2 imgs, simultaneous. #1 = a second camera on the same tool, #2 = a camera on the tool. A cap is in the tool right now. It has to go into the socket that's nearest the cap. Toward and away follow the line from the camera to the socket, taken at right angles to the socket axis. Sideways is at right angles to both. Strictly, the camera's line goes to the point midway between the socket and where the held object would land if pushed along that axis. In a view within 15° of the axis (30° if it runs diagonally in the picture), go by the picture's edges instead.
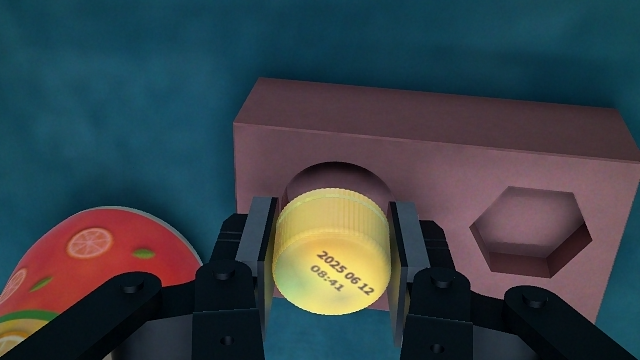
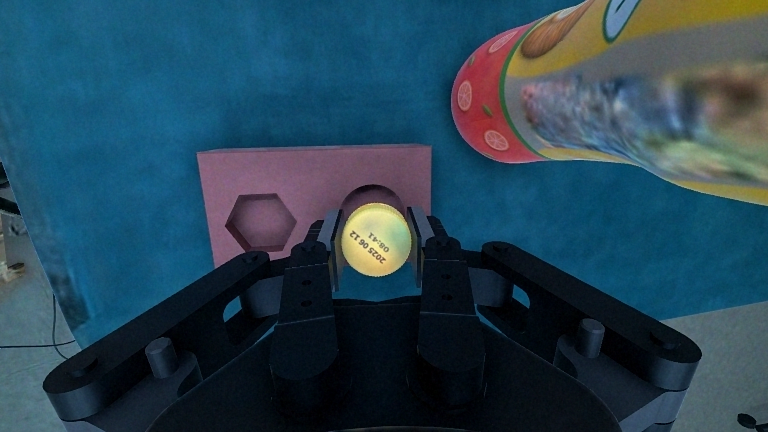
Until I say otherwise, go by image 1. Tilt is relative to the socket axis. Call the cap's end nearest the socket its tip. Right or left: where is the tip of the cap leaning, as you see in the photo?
left
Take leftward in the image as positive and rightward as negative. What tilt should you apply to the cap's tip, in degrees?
-7°
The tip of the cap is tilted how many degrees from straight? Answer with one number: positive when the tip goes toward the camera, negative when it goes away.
+5°
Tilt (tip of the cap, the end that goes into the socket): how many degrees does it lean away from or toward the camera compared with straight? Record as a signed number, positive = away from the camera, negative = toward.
-5°
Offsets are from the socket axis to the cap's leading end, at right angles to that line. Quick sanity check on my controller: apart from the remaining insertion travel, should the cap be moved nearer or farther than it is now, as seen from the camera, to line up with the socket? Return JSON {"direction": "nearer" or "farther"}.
{"direction": "farther"}
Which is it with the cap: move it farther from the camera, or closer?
Move it farther from the camera, 4.2 mm.
